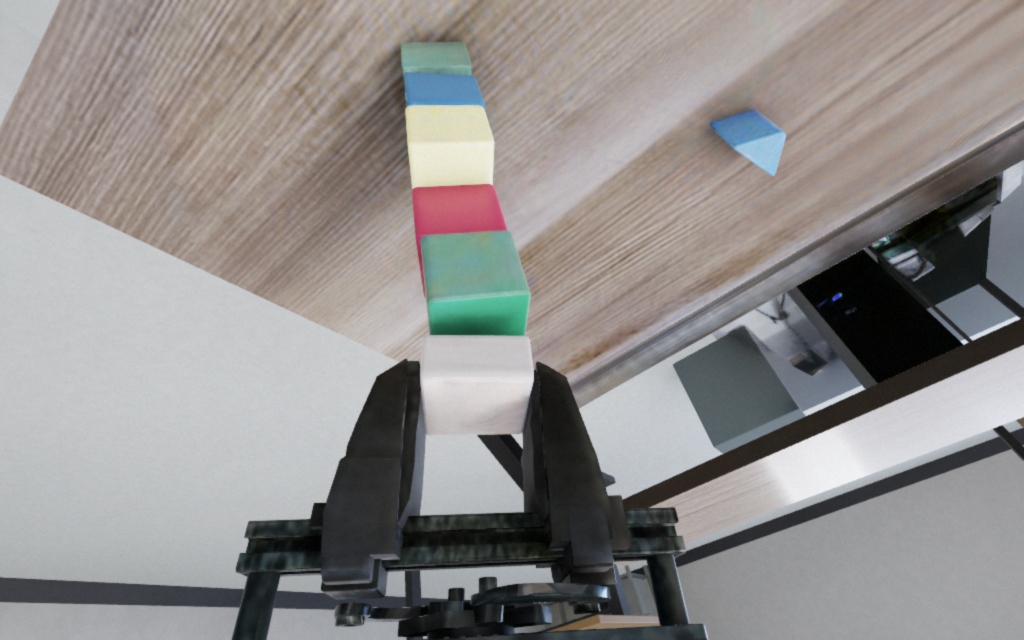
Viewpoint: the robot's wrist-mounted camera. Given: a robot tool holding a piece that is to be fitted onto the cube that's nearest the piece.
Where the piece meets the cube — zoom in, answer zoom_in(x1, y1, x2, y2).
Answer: zoom_in(390, 250, 600, 460)
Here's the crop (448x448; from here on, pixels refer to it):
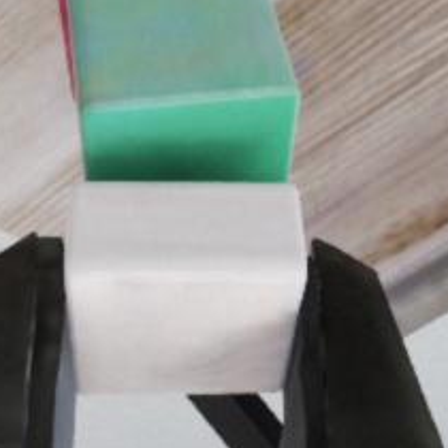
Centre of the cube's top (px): (190, 173)
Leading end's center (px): (181, 246)
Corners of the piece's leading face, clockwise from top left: (69, 174), (297, 176), (273, 306), (80, 307)
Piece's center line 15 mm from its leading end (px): (182, 340)
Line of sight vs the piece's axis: 54 deg
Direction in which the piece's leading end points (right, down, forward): [-0.06, -0.74, 0.66]

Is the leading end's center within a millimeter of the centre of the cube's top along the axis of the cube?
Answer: No
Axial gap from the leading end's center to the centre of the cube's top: 7.8 mm
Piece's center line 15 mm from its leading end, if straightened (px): (195, 339)
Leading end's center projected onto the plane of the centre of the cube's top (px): (174, 203)

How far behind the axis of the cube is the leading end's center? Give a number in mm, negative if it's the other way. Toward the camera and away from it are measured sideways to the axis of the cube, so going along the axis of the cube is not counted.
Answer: 6.0

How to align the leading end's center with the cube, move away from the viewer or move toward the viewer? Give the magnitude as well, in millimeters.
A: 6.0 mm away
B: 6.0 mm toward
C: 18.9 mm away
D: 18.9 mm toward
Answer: B

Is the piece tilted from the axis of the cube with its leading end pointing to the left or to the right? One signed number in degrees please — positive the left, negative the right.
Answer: -6

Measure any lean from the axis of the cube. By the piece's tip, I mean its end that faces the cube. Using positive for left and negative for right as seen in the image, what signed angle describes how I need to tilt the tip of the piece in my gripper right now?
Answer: 6°

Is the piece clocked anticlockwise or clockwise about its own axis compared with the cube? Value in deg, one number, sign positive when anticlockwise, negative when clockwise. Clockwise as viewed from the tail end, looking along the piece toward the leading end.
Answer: -1

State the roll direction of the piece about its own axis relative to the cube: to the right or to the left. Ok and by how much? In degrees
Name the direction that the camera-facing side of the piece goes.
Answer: Right, 1 deg
